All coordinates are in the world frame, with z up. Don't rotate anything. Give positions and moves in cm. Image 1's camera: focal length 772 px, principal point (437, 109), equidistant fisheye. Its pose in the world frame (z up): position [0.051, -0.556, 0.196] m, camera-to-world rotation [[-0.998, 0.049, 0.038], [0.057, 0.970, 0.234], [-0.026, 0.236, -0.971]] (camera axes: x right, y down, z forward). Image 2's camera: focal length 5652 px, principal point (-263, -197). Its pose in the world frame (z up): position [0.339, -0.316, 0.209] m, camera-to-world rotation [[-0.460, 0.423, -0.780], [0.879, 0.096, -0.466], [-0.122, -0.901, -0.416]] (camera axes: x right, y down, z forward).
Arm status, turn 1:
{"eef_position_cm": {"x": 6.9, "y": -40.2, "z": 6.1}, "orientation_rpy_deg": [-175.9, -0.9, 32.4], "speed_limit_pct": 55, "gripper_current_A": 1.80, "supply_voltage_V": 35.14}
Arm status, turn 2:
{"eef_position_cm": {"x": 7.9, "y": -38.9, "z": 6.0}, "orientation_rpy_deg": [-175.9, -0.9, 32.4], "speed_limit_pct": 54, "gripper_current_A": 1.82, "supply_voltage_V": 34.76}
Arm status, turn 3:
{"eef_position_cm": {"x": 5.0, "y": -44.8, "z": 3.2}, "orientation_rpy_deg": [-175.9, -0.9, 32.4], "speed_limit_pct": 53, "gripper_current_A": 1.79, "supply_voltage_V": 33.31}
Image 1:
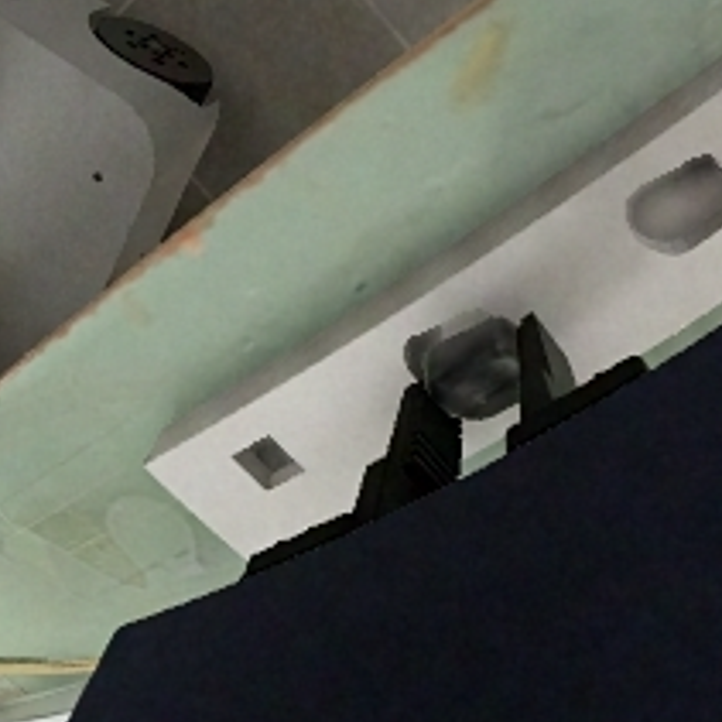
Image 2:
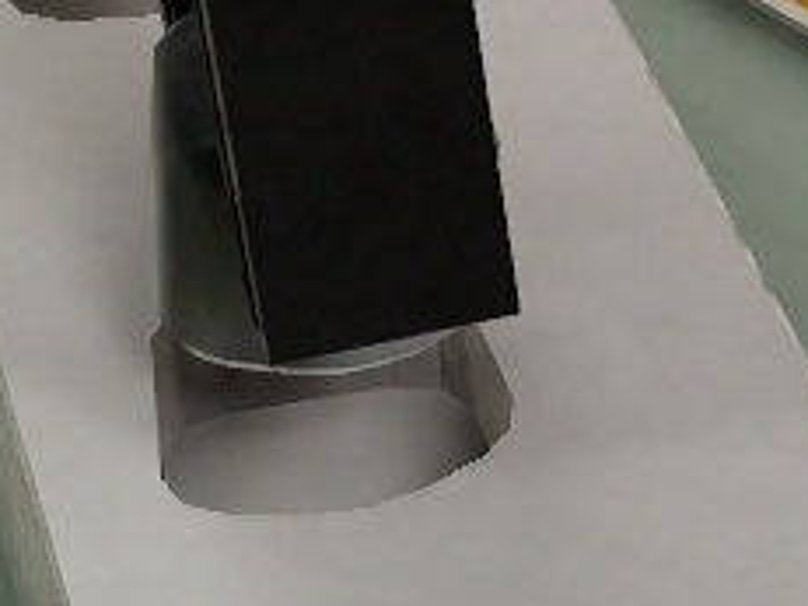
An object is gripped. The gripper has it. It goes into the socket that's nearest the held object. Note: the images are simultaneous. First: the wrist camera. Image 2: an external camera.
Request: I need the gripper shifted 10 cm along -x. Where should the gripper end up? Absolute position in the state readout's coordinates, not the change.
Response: {"x": -5.0, "y": -44.8, "z": 3.2}
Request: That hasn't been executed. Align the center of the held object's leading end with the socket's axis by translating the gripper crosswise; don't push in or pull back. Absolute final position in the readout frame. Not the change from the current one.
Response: {"x": 5.5, "y": -44.5, "z": 3.2}
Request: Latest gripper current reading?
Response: 1.79 A
